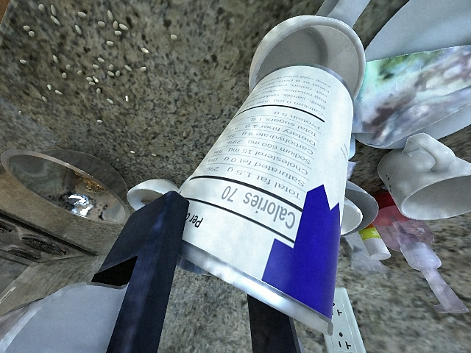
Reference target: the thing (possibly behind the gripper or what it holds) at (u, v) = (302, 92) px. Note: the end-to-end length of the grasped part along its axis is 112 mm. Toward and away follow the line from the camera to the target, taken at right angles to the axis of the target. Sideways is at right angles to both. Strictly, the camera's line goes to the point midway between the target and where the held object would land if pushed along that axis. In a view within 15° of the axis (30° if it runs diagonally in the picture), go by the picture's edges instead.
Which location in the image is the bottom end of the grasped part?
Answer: (293, 119)
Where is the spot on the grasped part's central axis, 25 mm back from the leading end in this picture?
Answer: (284, 140)
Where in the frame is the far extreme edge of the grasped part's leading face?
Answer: (311, 153)
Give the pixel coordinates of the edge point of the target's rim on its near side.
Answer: (279, 40)
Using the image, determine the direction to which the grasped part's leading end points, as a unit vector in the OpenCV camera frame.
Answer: [0.42, -0.77, 0.48]
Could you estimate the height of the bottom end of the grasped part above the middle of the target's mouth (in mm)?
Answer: 28.2
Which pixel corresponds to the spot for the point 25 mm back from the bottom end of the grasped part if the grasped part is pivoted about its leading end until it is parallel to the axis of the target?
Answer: (298, 134)
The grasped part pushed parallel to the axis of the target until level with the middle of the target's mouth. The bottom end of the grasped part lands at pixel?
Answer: (288, 106)
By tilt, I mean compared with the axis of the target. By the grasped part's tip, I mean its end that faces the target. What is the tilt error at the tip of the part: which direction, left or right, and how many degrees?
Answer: Right, 22.8°
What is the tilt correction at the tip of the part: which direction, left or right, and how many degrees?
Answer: Left, 22.8°
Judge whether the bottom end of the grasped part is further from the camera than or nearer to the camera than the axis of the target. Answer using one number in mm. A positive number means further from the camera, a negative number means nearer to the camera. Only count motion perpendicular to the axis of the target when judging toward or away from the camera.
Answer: 4.4
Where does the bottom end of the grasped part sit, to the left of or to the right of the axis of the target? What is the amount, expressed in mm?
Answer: 13.8 mm left
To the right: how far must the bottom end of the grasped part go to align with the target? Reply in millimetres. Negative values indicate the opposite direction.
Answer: 13.8
